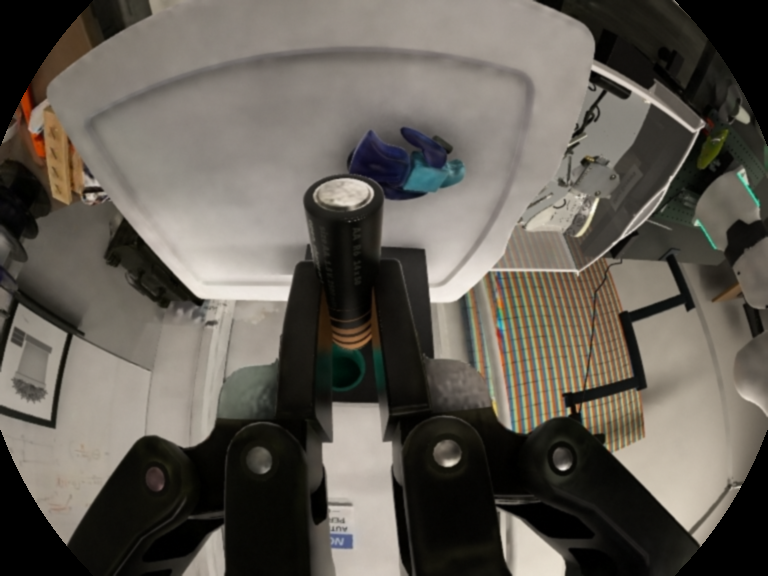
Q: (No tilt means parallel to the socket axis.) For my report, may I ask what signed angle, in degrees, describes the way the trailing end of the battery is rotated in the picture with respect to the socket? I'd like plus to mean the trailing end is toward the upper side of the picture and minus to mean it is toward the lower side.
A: +8°
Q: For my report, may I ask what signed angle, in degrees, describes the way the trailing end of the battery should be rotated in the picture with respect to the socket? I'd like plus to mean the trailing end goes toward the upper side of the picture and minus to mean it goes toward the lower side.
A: -8°
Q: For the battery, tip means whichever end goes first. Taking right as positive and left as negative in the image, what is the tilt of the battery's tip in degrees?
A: 2°
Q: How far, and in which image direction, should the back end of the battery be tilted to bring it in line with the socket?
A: 2° to the right
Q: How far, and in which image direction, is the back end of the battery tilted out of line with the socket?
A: 2° to the left
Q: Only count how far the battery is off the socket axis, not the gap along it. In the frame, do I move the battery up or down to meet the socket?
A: down
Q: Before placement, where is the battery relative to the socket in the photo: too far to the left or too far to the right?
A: It's too far to the right.
